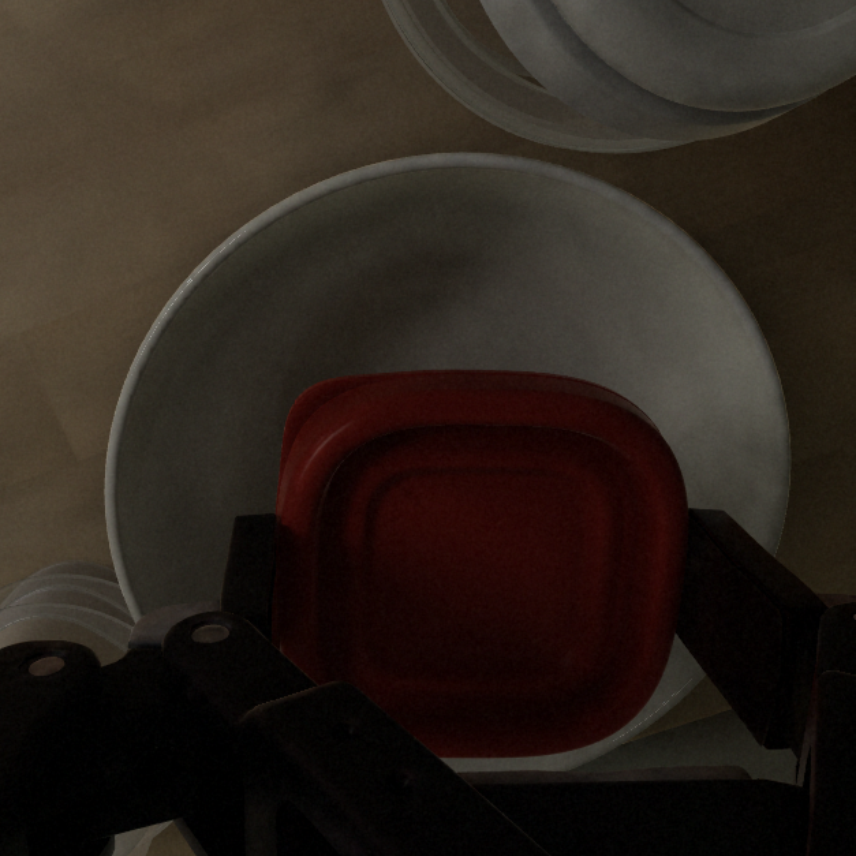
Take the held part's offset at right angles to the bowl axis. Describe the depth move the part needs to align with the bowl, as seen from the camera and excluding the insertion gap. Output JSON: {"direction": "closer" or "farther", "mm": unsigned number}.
{"direction": "farther", "mm": 7.2}
